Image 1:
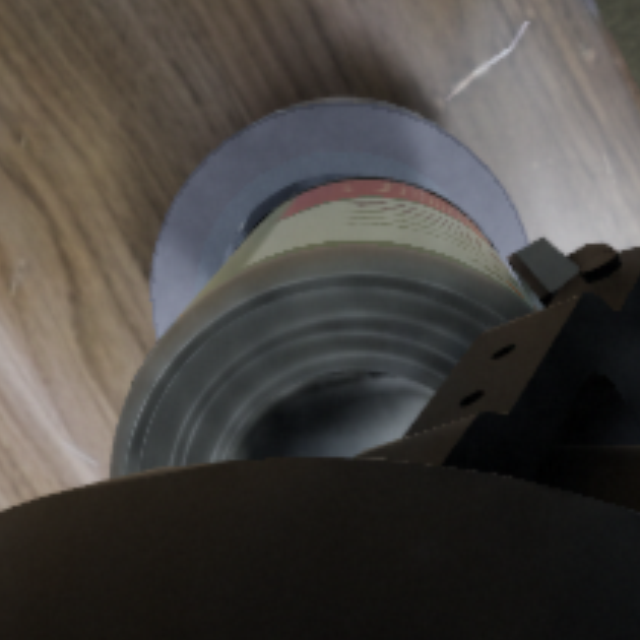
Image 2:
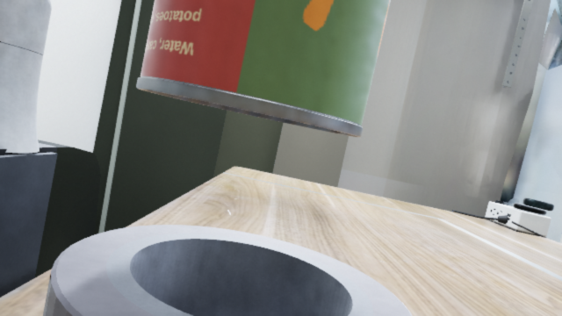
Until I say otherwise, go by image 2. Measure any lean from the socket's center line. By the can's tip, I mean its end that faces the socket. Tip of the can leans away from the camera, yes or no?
Yes
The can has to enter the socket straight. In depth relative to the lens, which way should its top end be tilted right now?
Away from the lens
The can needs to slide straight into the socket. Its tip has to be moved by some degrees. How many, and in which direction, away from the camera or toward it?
2 degrees, toward the camera.
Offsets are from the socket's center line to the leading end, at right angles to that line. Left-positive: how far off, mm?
7.9 mm
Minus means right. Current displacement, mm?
7.9 mm
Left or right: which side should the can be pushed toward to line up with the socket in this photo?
right
